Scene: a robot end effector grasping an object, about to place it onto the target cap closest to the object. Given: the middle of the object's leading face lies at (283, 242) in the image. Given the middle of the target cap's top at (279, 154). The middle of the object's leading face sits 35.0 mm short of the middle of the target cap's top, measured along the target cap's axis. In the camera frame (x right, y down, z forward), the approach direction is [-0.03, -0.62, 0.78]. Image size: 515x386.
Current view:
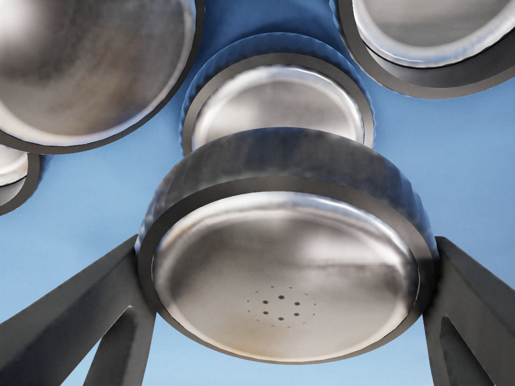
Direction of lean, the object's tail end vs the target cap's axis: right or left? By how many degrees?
Left, 6.5 degrees

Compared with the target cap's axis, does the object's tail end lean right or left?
Left
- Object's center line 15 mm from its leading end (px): (281, 302)
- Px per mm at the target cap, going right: 3.6
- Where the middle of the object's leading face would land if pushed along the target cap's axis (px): (273, 152)
